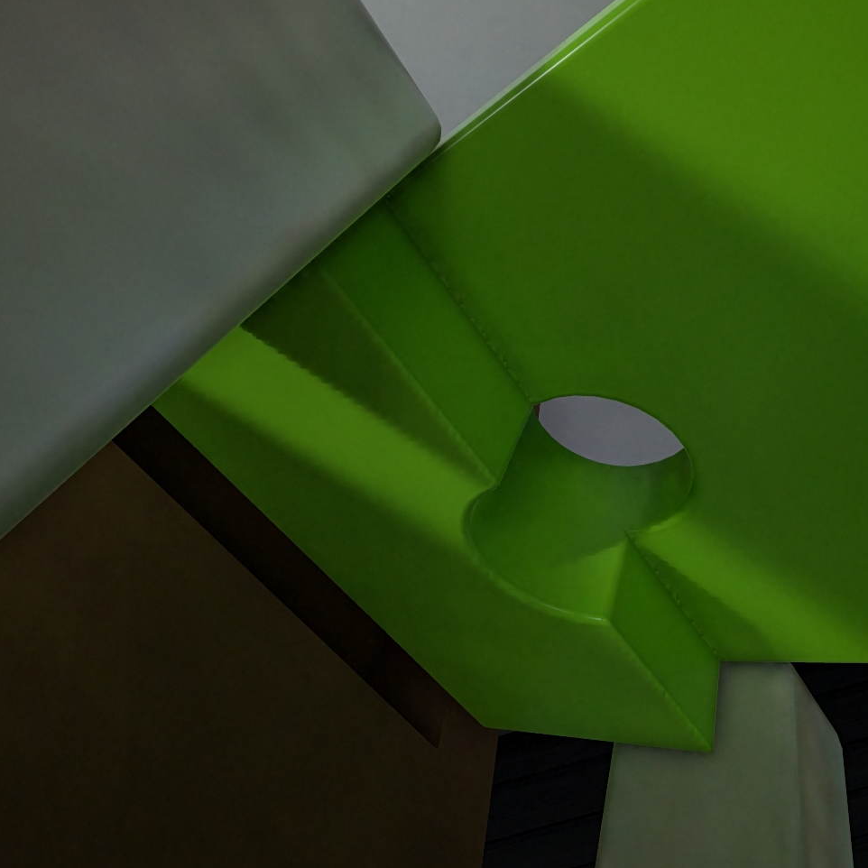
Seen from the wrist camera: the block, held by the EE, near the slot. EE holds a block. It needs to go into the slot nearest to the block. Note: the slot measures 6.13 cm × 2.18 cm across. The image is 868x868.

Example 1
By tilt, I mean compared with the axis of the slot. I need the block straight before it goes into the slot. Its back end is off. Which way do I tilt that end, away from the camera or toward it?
Away from the camera.
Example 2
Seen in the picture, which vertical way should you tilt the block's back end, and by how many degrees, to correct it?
Up, 5.0°
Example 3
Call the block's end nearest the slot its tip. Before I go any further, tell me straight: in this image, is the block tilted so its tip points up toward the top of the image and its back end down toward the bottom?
Yes
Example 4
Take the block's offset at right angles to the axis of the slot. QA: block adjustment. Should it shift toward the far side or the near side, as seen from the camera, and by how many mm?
Near side, 2 mm
